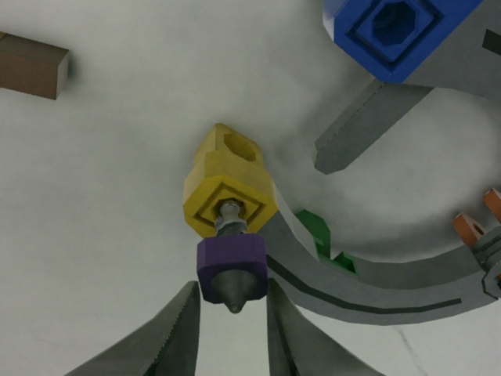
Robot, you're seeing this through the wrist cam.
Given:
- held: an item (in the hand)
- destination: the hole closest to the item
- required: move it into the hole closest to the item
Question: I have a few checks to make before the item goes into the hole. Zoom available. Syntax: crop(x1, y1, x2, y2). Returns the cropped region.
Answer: crop(180, 130, 310, 260)
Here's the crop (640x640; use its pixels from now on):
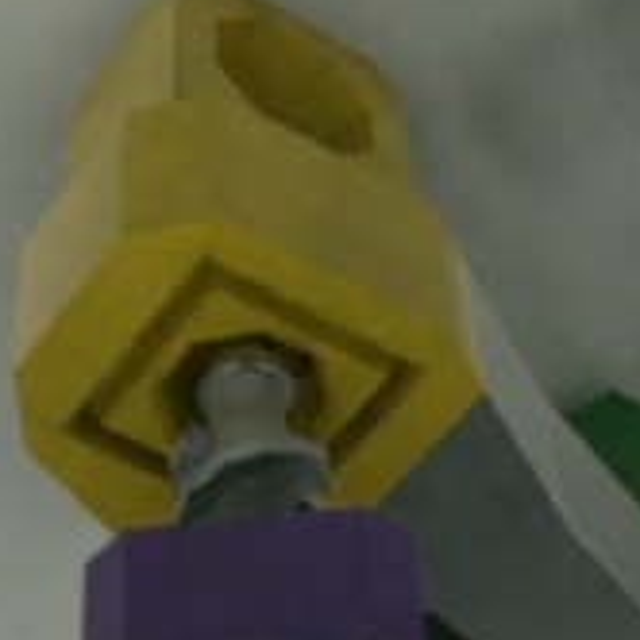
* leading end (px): (245, 368)
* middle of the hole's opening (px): (245, 401)
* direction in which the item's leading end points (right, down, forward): [-0.07, -0.68, 0.73]
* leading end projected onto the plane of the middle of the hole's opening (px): (245, 357)
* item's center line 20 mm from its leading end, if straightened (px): (251, 564)

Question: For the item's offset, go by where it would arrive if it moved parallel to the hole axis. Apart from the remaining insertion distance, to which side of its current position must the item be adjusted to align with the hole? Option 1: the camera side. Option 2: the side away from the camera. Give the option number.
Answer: 2

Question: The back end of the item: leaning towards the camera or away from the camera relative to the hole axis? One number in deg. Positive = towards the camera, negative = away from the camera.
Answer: -4.4

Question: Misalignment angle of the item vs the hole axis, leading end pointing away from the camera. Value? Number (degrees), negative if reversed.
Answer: -4.4

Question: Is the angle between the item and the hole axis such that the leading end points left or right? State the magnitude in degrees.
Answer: left, 0.9°
